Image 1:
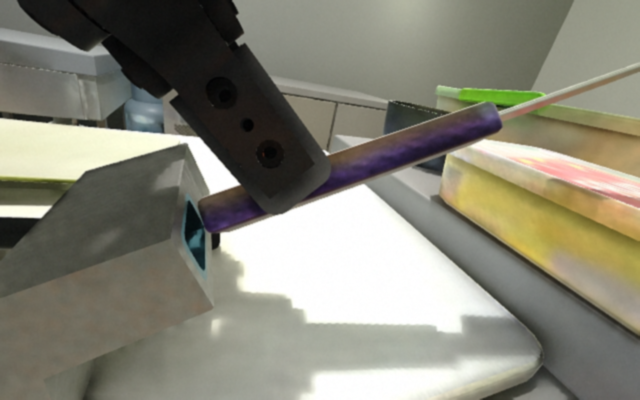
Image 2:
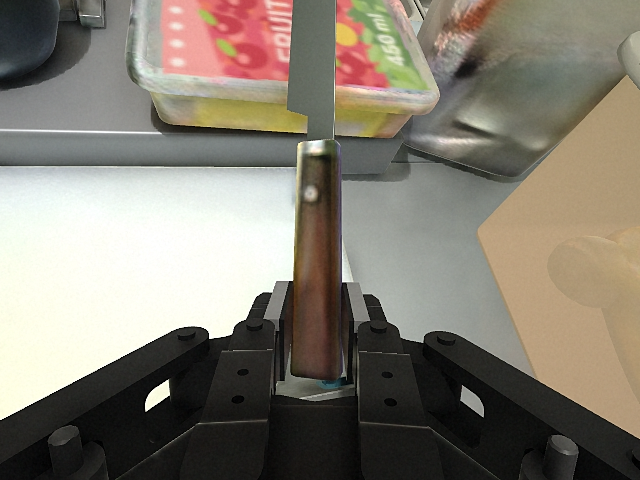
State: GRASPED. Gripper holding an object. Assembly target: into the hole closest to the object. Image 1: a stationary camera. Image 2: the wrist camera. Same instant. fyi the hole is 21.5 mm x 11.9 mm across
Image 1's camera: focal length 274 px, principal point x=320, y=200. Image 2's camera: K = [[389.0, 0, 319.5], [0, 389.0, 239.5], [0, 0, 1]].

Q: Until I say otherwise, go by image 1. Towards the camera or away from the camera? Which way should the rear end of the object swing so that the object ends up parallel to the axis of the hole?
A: away
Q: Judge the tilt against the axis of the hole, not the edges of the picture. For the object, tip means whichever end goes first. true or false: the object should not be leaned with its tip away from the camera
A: true
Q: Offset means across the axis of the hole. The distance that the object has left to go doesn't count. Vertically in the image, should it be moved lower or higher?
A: Lower
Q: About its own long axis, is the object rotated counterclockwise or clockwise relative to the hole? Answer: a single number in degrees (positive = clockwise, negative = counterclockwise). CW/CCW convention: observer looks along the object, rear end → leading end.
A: 37
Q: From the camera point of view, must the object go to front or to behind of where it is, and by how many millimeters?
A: To front, 13 mm
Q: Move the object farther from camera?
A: No
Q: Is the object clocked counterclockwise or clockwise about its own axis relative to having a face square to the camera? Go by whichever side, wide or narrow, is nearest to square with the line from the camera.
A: clockwise
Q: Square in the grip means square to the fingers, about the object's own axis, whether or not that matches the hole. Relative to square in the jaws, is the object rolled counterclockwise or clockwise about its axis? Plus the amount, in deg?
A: clockwise, 19 degrees
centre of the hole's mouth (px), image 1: x=196, y=233
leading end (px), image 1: x=210, y=218
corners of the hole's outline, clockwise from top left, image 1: x=188, y=196, x=205, y=228, x=205, y=275, x=183, y=239
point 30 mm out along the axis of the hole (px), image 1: x=300, y=196
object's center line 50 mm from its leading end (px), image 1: x=356, y=166
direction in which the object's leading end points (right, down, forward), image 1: [-0.94, 0.34, -0.09]
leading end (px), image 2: x=316, y=377
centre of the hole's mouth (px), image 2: x=349, y=379
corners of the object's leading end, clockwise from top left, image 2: x=289, y=377, x=298, y=371, x=343, y=376, x=336, y=383
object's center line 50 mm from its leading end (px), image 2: x=318, y=254
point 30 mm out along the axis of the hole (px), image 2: x=342, y=305
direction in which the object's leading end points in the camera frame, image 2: [-0.01, 1.00, -0.07]
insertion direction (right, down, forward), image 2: [0.10, 0.99, -0.10]
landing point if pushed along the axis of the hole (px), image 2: x=317, y=382
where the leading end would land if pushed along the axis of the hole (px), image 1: x=202, y=221
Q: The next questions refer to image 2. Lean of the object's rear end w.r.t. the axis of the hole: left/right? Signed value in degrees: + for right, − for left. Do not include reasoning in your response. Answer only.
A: 6
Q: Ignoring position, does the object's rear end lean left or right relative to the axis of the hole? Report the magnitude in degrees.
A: right, 6 degrees
